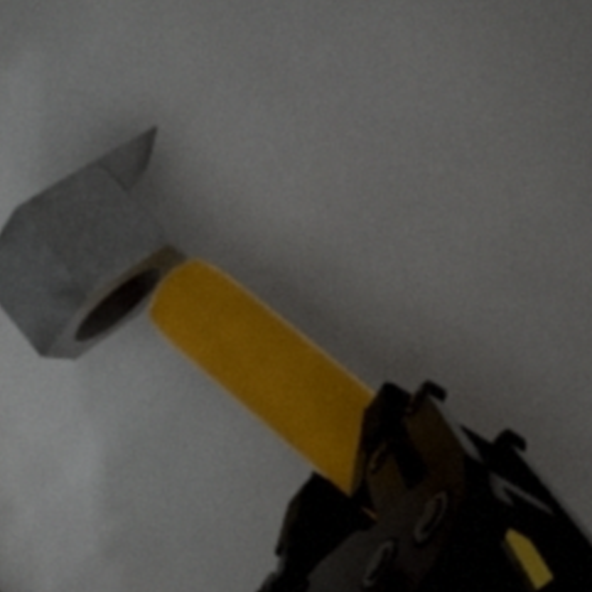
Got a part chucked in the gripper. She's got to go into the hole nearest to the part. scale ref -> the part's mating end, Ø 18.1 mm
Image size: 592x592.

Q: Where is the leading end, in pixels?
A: [168, 284]
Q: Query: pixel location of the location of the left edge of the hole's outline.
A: [76, 341]
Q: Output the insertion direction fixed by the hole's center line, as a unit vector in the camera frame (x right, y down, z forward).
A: [-0.64, -0.76, 0.05]
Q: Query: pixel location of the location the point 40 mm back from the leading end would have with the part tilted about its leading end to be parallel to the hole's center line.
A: [296, 433]
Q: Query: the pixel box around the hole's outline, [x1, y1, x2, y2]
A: [74, 267, 160, 341]
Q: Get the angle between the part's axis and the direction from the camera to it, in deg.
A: 74°
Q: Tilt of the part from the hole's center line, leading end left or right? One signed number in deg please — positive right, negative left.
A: -10
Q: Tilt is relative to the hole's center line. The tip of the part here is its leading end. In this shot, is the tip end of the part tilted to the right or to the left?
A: It's tilted to the left.
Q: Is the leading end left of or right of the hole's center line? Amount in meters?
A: right, 0.011 m
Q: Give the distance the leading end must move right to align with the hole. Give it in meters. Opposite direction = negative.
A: -0.011
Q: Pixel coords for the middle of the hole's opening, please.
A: [118, 305]
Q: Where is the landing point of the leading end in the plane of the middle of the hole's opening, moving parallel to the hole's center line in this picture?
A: [157, 271]
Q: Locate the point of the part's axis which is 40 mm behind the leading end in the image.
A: [319, 409]
